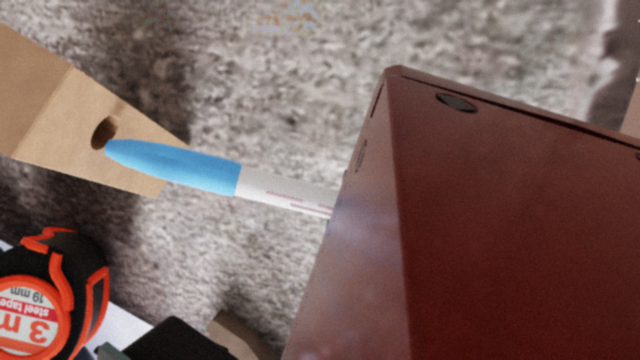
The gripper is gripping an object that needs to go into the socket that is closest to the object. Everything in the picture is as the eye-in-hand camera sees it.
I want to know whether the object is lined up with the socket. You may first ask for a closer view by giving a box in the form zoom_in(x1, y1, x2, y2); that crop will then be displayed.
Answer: zoom_in(30, 60, 240, 270)
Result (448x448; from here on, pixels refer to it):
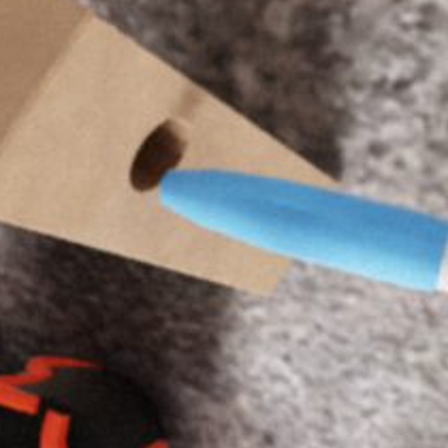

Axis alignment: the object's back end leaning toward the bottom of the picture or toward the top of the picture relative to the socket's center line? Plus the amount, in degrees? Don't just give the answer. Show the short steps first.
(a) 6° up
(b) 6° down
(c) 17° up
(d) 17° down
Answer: Leading end at (159,184)
30 mm back along its center line: (337,229)
If it were straight, that would be at (308,274)
The difference has a component of 53.8 px toward the top of the picture
At about 6.03 px/mm, that's 53.8 / 6.03 = 8.9 mm
Its back end leans asin(8.9 / 30) = 17° that way, so its leading end points toward the bottom of the picture
Answer: c

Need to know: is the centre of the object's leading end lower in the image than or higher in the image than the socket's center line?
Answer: Lower

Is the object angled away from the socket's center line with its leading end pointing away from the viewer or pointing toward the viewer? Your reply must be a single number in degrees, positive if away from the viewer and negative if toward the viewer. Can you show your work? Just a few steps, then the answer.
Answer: If it were straight, the object would be seen about 64° from end-on
It's seen about 75° from end-on
Its back end leans 75 - 64 = 11° away from the viewer, so its leading end points toward the viewer
Answer: -11

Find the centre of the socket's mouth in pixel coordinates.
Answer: (160,154)

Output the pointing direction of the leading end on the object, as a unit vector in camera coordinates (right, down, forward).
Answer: [-0.96, -0.25, -0.12]

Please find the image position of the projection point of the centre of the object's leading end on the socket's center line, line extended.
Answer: (176,164)

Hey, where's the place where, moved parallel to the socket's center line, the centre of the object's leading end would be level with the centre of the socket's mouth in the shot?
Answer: (143,174)

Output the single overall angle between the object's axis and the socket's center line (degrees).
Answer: 20°
